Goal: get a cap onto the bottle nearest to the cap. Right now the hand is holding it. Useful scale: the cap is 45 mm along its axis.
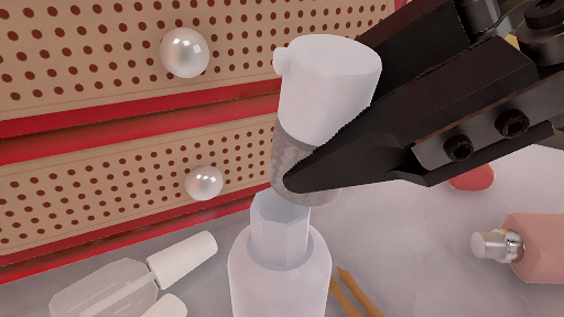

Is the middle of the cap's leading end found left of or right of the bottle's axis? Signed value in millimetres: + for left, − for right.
-7.5
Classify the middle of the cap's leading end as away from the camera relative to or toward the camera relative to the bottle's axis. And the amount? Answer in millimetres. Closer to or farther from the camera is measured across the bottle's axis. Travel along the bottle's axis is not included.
away, 7.3 mm
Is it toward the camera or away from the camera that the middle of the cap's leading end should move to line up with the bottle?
toward
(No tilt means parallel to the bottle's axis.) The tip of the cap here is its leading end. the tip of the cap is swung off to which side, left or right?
left
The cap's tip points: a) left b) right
a
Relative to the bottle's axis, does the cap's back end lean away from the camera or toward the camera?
toward
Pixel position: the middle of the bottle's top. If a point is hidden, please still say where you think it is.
(280, 204)
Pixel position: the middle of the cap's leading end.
(305, 179)
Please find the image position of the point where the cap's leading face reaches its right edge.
(341, 184)
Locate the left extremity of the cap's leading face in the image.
(267, 174)
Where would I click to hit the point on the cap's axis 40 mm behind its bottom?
(331, 69)
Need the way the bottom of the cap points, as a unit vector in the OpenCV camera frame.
[-0.12, 0.74, 0.66]
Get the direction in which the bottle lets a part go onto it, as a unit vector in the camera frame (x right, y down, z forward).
[-0.02, 0.83, 0.56]
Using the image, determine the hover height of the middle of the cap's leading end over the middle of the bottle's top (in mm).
5.2 mm
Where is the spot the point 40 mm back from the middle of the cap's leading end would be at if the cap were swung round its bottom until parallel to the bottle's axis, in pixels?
(313, 60)
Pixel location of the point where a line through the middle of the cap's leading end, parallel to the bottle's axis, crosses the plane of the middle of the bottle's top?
(304, 191)
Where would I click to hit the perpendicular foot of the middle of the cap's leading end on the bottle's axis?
(281, 192)
